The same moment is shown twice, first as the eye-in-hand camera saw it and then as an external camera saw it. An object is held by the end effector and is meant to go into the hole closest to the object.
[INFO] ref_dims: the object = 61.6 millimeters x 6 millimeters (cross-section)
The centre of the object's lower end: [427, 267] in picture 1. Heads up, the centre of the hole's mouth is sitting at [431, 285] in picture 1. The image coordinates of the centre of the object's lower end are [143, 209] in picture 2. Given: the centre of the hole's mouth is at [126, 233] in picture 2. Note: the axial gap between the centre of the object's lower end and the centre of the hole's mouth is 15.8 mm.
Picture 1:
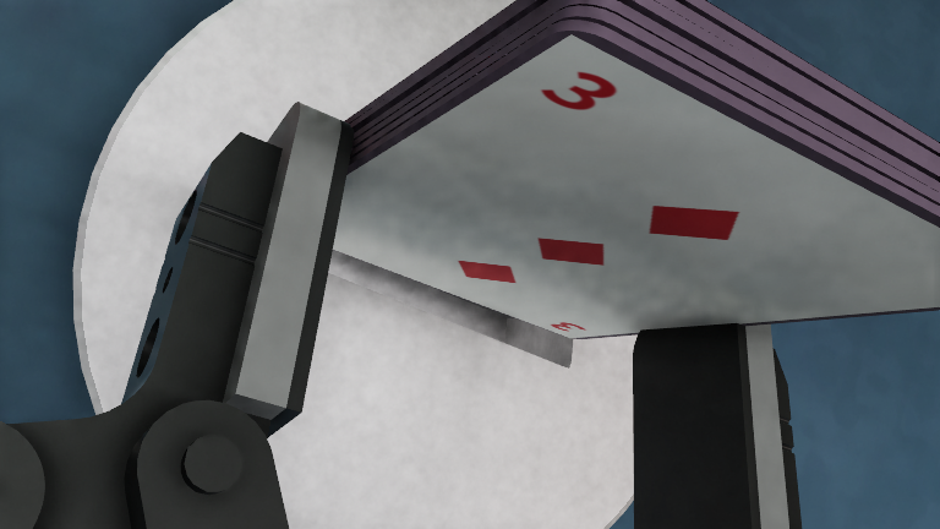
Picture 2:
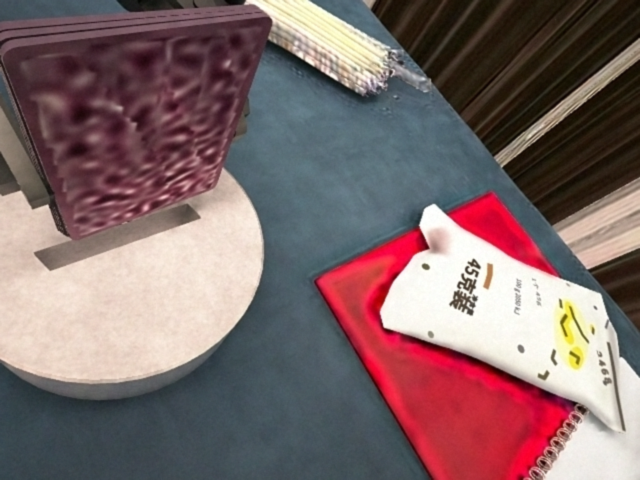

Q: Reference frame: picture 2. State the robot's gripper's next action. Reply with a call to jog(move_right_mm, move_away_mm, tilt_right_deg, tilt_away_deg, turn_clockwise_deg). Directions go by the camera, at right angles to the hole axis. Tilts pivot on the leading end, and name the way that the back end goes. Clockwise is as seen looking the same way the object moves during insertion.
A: jog(-6.2, -3.0, 0, 5, 2)
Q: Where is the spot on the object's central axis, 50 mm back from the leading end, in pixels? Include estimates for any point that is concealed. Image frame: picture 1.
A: [598, 222]
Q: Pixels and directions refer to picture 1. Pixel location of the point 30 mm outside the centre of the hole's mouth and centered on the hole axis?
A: [498, 279]
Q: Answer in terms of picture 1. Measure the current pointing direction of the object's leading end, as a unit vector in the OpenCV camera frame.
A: [-0.45, 0.11, 0.89]
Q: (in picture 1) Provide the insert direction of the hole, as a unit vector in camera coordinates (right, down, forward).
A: [-0.39, 0.05, 0.92]
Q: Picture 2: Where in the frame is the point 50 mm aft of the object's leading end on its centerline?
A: [148, 135]
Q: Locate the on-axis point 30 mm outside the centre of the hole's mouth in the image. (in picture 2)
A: [126, 194]
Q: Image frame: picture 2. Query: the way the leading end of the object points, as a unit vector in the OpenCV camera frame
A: [-0.41, 0.38, 0.83]
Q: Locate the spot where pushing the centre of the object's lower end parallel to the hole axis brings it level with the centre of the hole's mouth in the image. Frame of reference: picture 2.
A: [142, 228]
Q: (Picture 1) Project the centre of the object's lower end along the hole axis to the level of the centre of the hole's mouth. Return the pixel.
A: [398, 271]
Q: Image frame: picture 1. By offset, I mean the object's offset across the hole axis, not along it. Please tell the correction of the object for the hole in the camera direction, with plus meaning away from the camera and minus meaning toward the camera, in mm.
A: +6 mm
